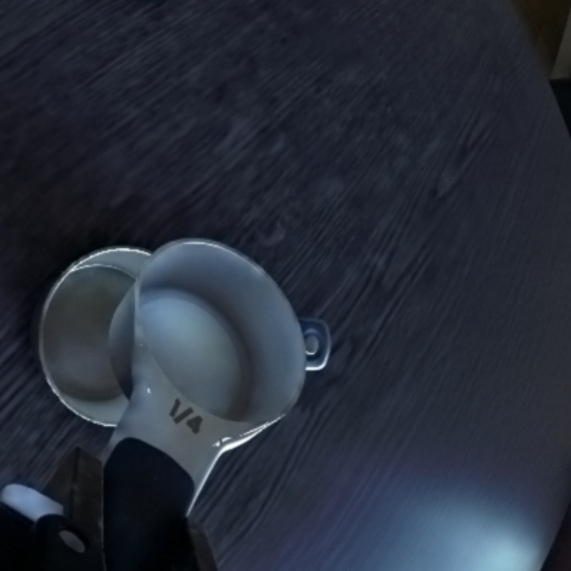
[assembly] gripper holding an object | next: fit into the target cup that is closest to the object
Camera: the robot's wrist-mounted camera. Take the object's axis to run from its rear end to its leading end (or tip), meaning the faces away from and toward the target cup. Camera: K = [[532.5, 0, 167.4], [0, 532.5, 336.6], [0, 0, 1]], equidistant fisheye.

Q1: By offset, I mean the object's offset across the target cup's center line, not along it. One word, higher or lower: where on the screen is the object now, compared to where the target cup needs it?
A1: lower
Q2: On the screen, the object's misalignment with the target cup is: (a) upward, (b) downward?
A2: (b) downward
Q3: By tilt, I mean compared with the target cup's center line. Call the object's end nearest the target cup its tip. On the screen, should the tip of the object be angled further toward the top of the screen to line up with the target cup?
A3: Yes
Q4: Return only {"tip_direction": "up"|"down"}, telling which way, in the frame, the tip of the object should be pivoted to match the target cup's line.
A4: {"tip_direction": "up"}
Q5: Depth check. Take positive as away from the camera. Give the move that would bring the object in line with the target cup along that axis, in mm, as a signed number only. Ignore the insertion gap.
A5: -9
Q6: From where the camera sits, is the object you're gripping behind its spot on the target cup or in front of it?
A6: Behind
